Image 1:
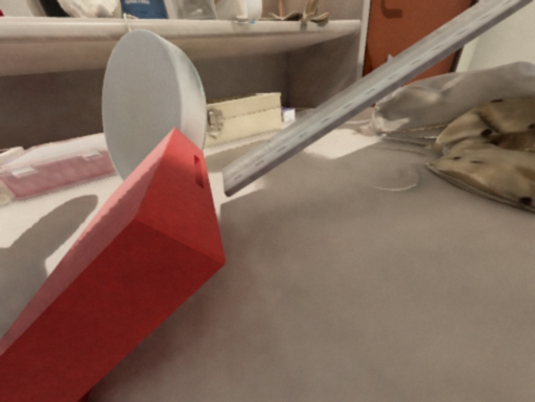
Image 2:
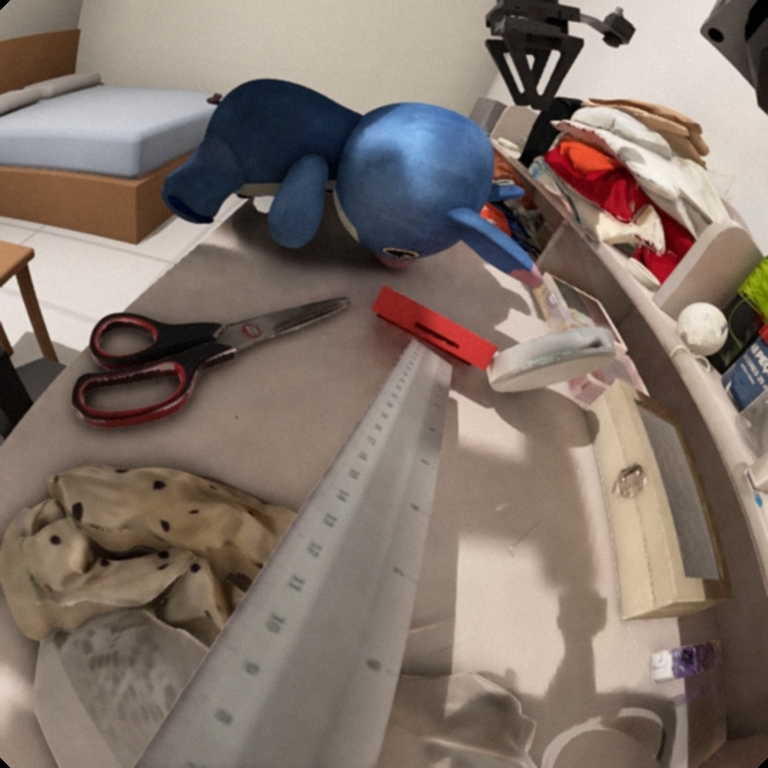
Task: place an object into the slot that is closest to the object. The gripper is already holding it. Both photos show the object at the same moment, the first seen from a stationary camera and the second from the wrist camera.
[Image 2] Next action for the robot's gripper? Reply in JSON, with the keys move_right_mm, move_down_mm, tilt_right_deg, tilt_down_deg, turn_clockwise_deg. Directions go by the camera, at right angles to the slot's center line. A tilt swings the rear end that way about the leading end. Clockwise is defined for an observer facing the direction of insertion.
{"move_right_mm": 3.4, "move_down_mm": -11.8, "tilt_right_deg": 7, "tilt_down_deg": -9, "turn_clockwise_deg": -7}
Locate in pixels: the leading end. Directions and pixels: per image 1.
(223, 181)
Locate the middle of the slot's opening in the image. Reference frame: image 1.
(198, 168)
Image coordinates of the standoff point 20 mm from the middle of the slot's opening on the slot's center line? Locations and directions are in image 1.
(234, 132)
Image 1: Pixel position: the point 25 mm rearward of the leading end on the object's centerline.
(272, 150)
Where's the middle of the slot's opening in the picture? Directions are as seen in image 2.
(437, 335)
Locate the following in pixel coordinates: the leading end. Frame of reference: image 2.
(431, 353)
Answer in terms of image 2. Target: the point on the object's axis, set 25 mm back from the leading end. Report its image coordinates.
(428, 363)
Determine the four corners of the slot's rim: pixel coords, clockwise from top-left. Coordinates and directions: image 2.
(415, 321), (460, 345), (457, 349), (413, 325)
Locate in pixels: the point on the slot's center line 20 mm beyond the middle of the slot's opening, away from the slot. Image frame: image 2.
(438, 337)
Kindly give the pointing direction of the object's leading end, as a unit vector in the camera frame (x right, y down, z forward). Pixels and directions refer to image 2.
[0.21, -0.33, 0.92]
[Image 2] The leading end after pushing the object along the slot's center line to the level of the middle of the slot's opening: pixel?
(431, 353)
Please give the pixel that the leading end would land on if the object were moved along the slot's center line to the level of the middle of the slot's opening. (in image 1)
(220, 185)
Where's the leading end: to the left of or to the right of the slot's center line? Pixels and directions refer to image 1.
right
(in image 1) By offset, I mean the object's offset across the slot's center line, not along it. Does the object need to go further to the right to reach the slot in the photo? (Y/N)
N
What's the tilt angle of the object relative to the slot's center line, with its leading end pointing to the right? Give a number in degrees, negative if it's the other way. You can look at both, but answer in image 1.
-11
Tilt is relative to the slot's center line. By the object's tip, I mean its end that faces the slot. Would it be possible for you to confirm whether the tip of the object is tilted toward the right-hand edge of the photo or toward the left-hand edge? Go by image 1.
It is tilted toward the left-hand edge.
